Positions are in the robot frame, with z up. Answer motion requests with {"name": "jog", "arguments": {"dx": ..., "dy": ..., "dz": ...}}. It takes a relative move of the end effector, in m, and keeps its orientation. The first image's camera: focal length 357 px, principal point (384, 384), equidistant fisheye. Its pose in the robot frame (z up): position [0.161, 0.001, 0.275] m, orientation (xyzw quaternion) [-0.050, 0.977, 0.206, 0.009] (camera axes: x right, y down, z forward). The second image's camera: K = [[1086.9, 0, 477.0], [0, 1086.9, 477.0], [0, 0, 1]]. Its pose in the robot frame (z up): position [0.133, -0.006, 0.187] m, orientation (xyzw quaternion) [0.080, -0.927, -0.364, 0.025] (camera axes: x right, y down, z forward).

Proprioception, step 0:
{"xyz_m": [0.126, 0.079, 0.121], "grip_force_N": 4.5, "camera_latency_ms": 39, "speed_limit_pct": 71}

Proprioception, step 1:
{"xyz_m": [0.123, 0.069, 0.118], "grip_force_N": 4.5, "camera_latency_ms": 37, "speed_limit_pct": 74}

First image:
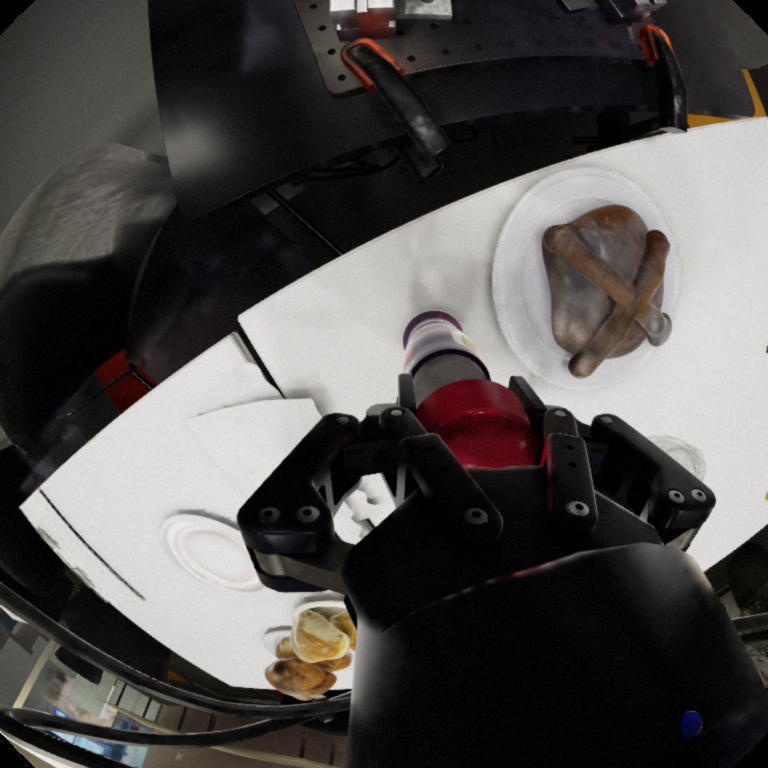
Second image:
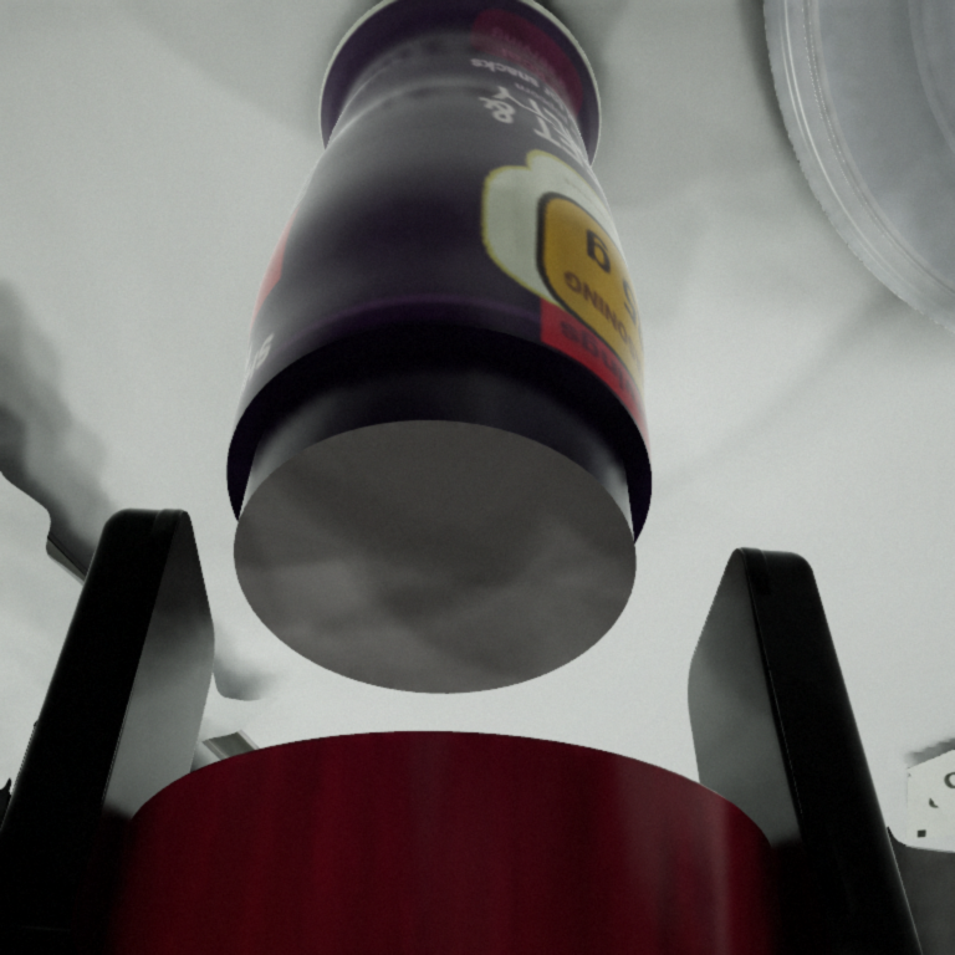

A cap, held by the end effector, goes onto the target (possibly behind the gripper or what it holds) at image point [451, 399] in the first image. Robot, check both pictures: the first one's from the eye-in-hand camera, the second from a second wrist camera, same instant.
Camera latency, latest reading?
37 ms
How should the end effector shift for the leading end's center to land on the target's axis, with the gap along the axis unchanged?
{"name": "jog", "arguments": {"dx": 0.002, "dy": 0.003, "dz": 0.000}}
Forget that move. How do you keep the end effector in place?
{"name": "jog", "arguments": {"dx": 0.000, "dy": 0.000, "dz": 0.000}}
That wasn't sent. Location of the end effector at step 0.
[0.126, 0.079, 0.121]
